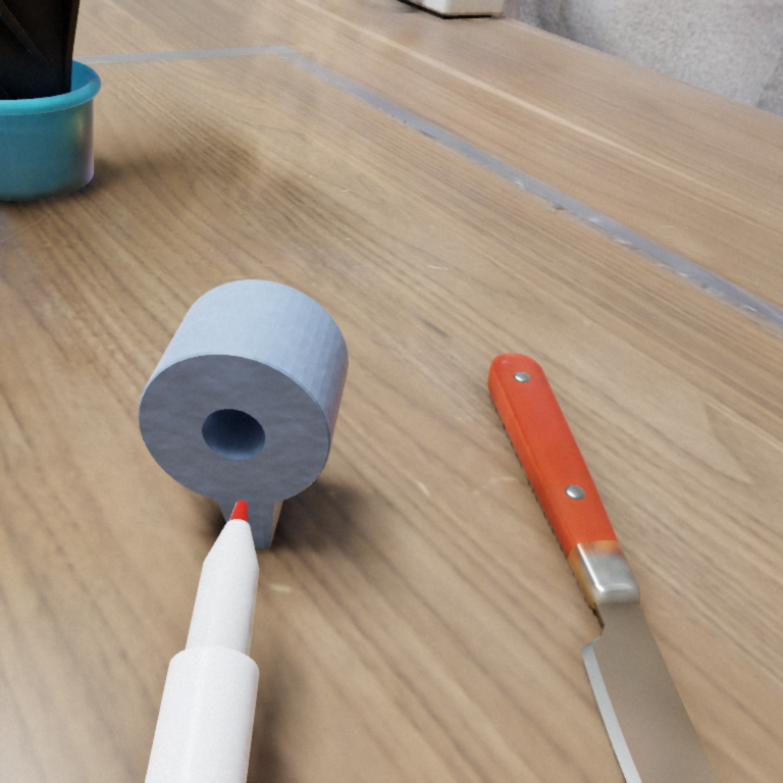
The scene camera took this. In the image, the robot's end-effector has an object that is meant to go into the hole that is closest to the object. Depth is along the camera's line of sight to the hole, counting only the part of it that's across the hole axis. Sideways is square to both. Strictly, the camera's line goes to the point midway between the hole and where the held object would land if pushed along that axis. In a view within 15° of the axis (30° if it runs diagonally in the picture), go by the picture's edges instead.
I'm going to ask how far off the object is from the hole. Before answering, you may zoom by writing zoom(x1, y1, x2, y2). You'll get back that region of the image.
zoom(70, 350, 380, 660)
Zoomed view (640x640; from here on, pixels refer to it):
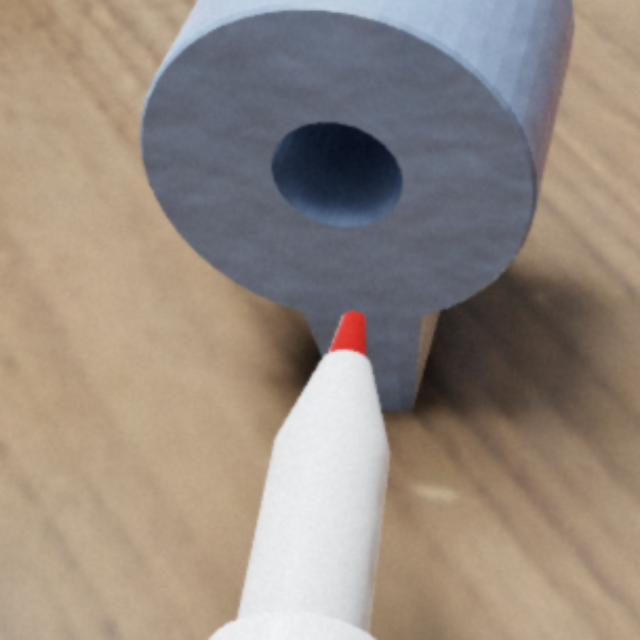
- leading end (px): (355, 310)
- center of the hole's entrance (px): (337, 175)
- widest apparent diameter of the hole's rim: 135 px
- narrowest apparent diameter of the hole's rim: 101 px
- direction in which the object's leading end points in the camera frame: [0.00, -0.69, 0.73]
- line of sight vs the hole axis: 41 degrees
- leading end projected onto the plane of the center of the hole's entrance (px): (390, 204)
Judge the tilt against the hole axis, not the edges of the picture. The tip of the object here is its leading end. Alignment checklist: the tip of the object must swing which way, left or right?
right
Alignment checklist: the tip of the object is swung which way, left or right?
left
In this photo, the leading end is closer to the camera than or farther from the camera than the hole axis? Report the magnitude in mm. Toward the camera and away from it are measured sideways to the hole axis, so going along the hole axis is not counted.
1.5 mm farther
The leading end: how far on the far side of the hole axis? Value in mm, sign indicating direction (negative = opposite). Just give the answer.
+1.5
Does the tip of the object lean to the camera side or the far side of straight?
It leans to the camera side, by 6°.
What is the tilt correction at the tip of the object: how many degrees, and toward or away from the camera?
6° away from the camera
